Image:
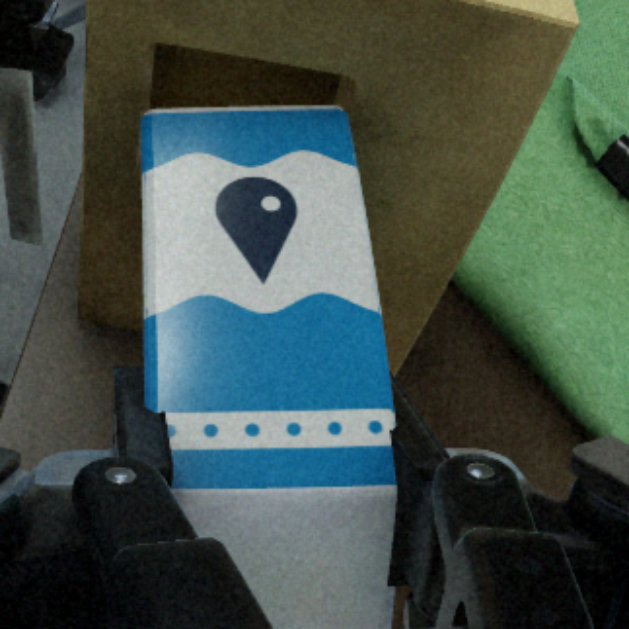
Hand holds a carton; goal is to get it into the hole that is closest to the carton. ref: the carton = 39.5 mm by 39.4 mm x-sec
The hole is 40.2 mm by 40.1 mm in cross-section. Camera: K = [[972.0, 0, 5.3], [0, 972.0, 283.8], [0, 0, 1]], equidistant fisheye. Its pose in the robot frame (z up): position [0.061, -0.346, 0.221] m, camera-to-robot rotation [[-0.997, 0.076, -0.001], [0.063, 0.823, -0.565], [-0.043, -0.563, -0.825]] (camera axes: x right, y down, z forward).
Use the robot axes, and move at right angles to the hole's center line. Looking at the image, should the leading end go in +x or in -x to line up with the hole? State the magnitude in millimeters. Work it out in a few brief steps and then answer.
Move right ≈ -1.3 mm, along [-0.95, 0.30, 0.06]
Move away from the camera ≈ -6.3 mm, along [-0.05, 0.02, -1.00]
x: -1.3 × -0.95 + -6.3 × -0.05 = 1.5 mm
Answer: 1.5 mm +x

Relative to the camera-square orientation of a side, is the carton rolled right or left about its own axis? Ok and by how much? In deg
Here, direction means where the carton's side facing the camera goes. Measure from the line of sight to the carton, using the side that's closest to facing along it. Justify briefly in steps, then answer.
Across its leading end, its midline runs from (146, 170) to (334, 165)
Square to the camera, that would run from (147, 176) to (335, 159)
So it's rolled about 5° right
Answer: 5° right

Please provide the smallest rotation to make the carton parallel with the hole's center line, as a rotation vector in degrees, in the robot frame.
[1, 0, -10]

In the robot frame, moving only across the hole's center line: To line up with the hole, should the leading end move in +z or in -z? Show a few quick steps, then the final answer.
Move right ≈ -1.3 mm, along [-0.95, 0.30, 0.06]
Move away from the camera ≈ -6.3 mm, along [-0.05, 0.02, -1.00]
z: -1.3 × 0.06 + -6.3 × -1.0 = 6.2 mm
Answer: +z

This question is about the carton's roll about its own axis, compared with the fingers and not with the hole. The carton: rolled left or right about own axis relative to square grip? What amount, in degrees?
6° left

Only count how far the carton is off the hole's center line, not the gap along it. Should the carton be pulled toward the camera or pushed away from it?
pulled

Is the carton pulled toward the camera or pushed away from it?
pushed

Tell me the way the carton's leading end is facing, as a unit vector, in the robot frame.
[-0.14, -0.99, 0.02]

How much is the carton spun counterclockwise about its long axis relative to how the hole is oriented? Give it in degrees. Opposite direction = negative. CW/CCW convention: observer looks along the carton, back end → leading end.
7

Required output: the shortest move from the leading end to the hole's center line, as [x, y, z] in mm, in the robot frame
[1.5, -0.5, 6.2]

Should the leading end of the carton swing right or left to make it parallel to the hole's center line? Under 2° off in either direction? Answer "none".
Right

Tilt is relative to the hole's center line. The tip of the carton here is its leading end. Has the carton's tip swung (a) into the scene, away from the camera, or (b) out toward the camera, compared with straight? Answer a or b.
b

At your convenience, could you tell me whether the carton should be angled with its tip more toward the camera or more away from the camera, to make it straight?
Away
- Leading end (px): (241, 167)
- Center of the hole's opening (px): (239, 132)
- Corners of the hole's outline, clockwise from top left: (147, 40), (359, 78), (316, 213), (134, 180)
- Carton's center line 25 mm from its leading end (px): (250, 270)
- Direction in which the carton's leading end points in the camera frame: [0.08, -0.84, 0.54]
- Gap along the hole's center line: 3.6 mm
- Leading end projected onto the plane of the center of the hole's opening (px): (242, 154)
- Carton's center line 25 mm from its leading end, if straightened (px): (228, 266)
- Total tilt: 10°
